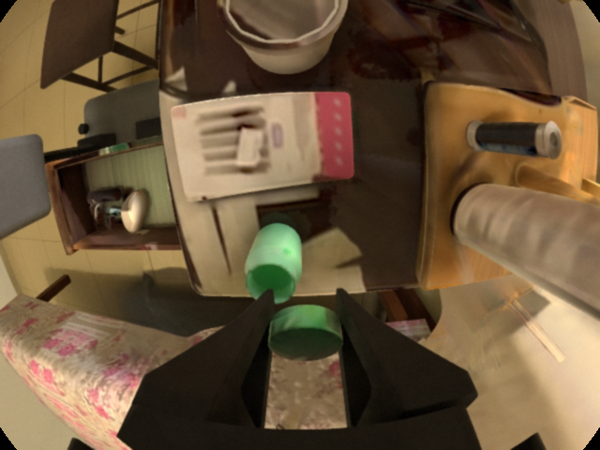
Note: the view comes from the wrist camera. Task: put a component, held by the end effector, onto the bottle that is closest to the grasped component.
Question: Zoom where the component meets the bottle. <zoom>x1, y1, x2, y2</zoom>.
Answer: <zoom>240, 210, 440, 410</zoom>
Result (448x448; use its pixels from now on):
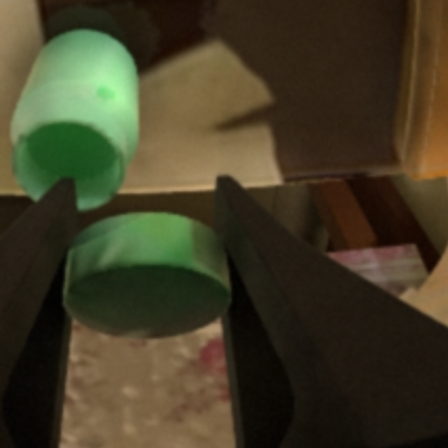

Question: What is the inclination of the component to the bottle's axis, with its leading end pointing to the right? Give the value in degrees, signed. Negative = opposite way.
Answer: -1

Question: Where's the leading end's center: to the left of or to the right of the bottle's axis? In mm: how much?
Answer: Right, 17 mm

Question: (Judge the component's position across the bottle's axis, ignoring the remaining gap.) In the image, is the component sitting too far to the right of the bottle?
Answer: Yes

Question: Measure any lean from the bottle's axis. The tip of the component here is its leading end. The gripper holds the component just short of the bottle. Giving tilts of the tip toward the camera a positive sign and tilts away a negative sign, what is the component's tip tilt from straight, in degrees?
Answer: +14°

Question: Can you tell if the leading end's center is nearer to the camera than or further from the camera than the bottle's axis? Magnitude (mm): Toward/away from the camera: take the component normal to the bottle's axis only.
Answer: Further, 5 mm

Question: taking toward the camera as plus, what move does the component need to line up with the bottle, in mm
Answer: +5 mm

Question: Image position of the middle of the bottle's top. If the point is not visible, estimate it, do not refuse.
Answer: (67, 168)

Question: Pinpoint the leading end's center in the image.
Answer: (146, 256)

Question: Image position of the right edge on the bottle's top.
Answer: (126, 173)

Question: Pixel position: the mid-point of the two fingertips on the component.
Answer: (145, 199)

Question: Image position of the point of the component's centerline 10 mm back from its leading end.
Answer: (147, 303)

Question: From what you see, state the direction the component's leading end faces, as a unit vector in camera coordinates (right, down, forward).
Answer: [0.00, -0.57, 0.82]

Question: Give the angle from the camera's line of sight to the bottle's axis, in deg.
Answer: 35°

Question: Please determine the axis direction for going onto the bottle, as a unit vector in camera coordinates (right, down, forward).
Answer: [0.00, -0.35, 0.94]

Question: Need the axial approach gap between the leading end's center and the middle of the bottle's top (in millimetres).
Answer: 20 mm

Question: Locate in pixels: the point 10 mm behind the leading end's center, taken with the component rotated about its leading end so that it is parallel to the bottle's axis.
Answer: (147, 295)

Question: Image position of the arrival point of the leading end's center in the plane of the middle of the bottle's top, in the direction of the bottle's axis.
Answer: (144, 193)
